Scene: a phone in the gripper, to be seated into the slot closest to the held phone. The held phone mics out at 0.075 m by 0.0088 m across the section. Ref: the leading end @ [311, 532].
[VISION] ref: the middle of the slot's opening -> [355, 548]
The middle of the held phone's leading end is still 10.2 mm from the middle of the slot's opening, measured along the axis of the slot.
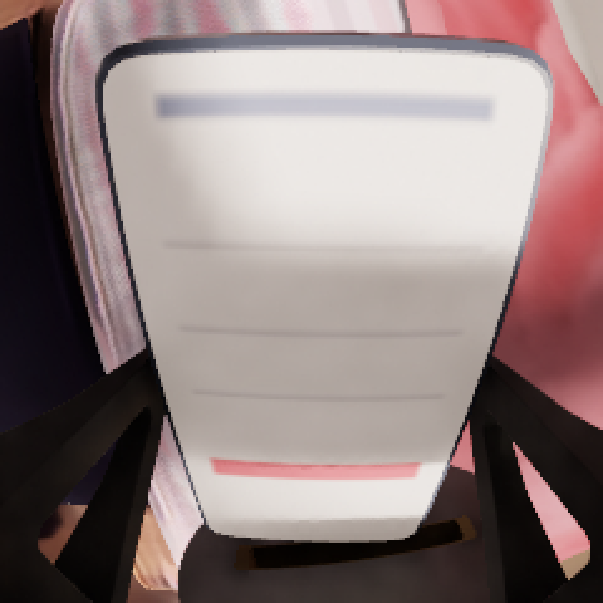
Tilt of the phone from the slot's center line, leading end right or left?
left

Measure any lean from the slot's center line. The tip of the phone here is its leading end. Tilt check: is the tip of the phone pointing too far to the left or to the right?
left

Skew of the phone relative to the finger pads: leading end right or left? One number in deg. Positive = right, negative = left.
0

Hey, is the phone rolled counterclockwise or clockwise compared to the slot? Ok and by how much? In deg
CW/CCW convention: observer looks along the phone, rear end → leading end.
clockwise, 4 degrees

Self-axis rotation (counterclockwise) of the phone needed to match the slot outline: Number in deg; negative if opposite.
4

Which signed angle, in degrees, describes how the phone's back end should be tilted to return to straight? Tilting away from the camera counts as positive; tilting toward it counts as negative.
+25°

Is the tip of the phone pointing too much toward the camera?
No

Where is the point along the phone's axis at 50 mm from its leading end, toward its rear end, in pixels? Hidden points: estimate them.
[315, 465]

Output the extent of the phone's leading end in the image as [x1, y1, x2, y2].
[218, 517, 406, 542]

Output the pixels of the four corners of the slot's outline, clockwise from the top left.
[250, 546], [456, 519], [465, 539], [246, 569]

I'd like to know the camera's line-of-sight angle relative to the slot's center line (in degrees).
46 degrees

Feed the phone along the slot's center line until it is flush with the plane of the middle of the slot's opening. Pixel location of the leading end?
[314, 550]
